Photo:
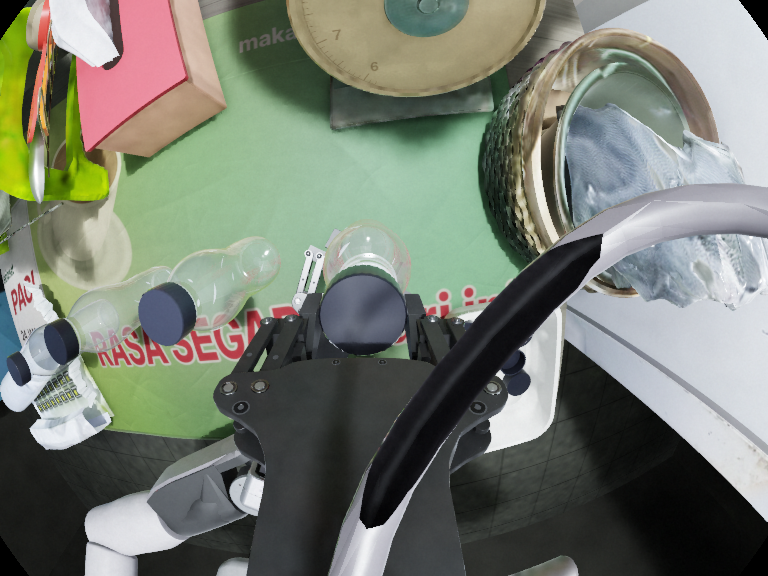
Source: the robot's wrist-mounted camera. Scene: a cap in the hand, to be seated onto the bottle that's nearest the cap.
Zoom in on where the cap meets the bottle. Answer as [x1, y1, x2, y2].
[300, 230, 440, 370]
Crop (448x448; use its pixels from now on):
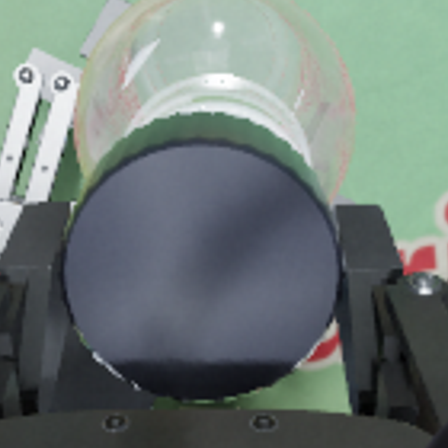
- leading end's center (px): (203, 237)
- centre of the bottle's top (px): (214, 199)
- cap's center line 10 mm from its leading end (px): (202, 259)
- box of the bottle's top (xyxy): [117, 104, 310, 290]
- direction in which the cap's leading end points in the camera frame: [-0.05, -0.27, 0.96]
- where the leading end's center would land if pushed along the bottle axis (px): (204, 209)
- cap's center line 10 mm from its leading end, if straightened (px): (202, 258)
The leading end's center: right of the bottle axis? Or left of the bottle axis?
left
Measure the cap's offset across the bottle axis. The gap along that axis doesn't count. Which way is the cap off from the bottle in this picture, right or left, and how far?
Left, 1.8 mm
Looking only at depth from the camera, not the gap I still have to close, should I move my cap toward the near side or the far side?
Toward the near side.
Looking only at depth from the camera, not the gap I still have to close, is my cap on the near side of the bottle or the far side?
It's on the far side.
